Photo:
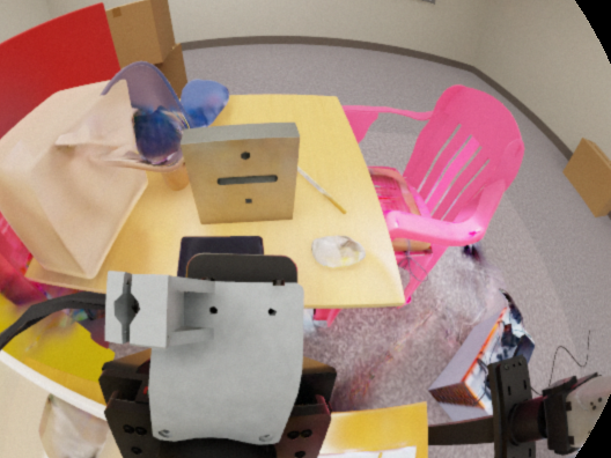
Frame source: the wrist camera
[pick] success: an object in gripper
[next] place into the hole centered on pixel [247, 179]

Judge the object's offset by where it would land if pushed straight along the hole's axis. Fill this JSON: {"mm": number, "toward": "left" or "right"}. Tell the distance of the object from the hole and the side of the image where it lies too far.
{"mm": 27, "toward": "left"}

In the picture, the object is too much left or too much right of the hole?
Too much left

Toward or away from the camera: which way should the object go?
Away from the camera

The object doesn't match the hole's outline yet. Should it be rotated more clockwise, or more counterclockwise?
It should be rotated more counterclockwise.
